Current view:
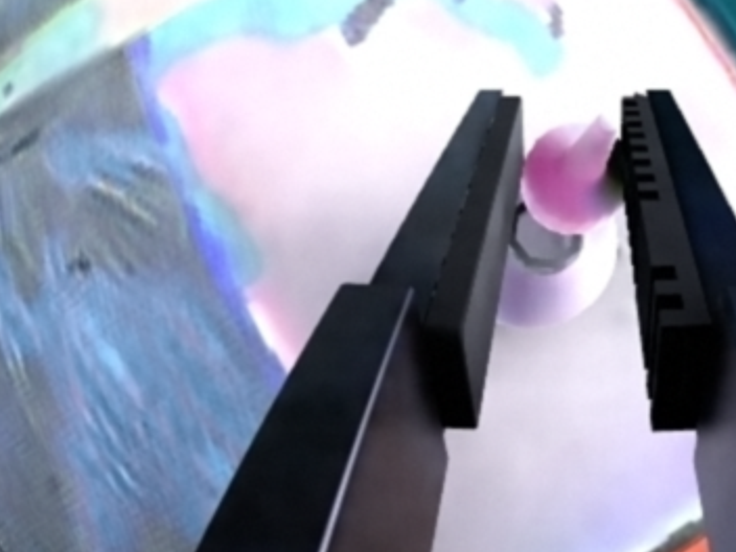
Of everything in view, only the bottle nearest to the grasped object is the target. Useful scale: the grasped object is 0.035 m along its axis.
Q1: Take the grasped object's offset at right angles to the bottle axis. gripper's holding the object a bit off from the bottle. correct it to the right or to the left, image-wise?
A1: to the left
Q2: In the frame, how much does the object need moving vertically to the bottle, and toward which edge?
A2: 7.4 mm, toward the bottom edge
